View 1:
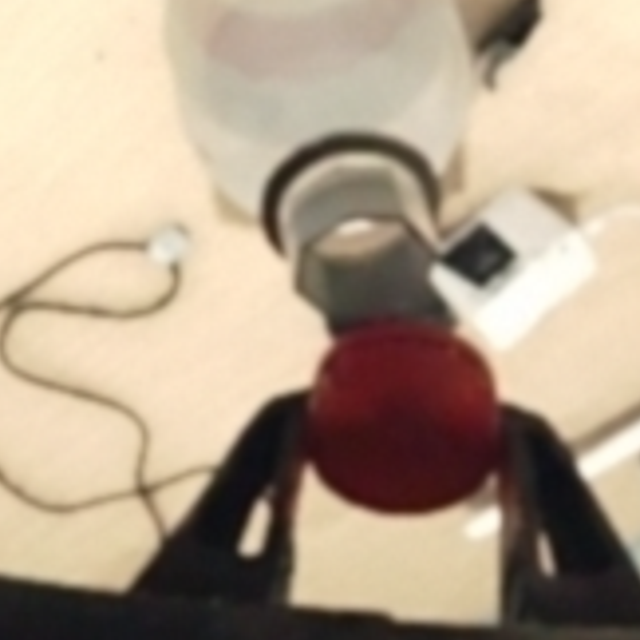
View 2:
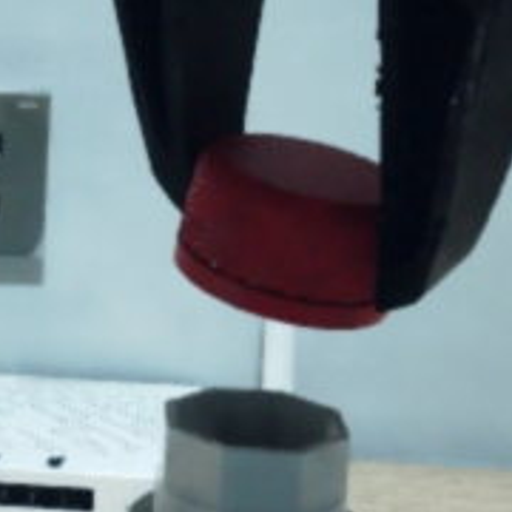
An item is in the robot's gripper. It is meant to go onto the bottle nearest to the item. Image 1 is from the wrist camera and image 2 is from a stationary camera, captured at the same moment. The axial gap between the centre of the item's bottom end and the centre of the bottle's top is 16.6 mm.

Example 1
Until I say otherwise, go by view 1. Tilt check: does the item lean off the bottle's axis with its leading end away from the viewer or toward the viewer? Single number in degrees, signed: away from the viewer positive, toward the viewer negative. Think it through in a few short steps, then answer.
Leading end at (404, 387)
10 mm back along its center line: (402, 434)
If it were straight, that would be at (416, 435)
The difference has a component of 2.3 px toward the viewer
At about 3.74 px/mm, that's 2.3 / 3.74 = 0.6 mm
Its rear end leans asin(0.6 / 10) = 3° that way, so its leading end points away from the viewer
Final answer: 3
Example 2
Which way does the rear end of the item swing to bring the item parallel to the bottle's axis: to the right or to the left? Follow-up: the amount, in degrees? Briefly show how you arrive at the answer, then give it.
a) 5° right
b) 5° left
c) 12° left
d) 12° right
Leading end at (404, 387)
10 mm back along its center line: (402, 434)
If it were straight, that would be at (416, 435)
The difference has a component of 13.3 px to the left
At about 6.3 px/mm, that's 13.3 / 6.3 = 2.1 mm
Its rear end leans asin(2.1 / 10) = 12° that way, so its leading end points to the right
Final answer: d
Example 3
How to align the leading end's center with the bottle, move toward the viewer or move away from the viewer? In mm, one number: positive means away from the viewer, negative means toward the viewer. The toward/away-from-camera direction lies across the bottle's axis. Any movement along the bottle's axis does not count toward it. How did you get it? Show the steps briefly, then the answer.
View 1: leading end at (404, 387), bottle at (365, 271)
View 2: leading end at (280, 278), bottle at (255, 417)
Let g be the gap along the axis, d the offset away from view 1's camera, and s the offset to the right in view 1
s ≈ 2.0 mm
In view 1 it looks 20.0 mm out along the axis: 0.7 g + 0.71 d - 0.01 s = 20.0
In view 2 it looks 19.6 mm out along the axis: 0.94 g + 0.32 d + 0.12 s = 19.6
Solving: g = 16.6 mm, d = 11.9 mm
Final answer: -11.9
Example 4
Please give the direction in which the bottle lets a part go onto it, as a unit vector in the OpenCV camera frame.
[-0.20, -0.66, 0.72]
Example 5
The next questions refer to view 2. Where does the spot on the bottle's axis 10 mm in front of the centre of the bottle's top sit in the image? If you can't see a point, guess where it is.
(259, 346)
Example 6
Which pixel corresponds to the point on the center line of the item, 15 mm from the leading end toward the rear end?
(307, 180)
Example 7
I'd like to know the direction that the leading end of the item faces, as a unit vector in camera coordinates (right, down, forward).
[-0.17, 0.92, 0.35]
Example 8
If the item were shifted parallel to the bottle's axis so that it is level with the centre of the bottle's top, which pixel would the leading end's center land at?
(272, 391)
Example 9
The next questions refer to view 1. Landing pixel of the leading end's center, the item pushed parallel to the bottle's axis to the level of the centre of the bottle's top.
(387, 315)
